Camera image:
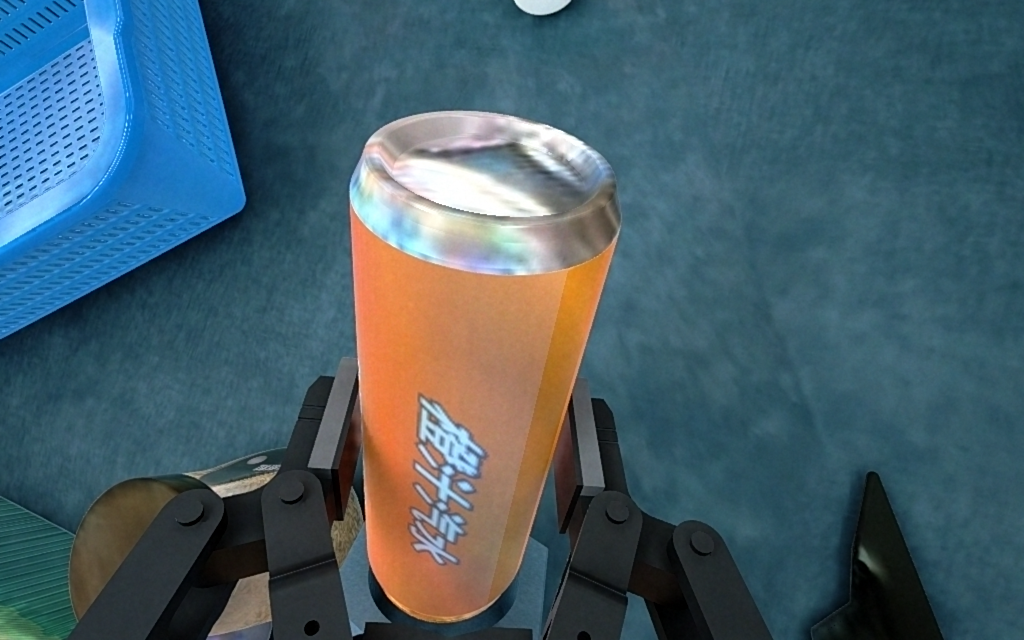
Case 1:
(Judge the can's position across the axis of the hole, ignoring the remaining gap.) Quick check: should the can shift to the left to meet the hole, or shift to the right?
It should shift to the right.
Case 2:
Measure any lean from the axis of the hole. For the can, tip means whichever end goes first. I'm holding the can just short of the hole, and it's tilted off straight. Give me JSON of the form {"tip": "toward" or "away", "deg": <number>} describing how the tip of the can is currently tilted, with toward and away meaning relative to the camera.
{"tip": "away", "deg": 16.4}
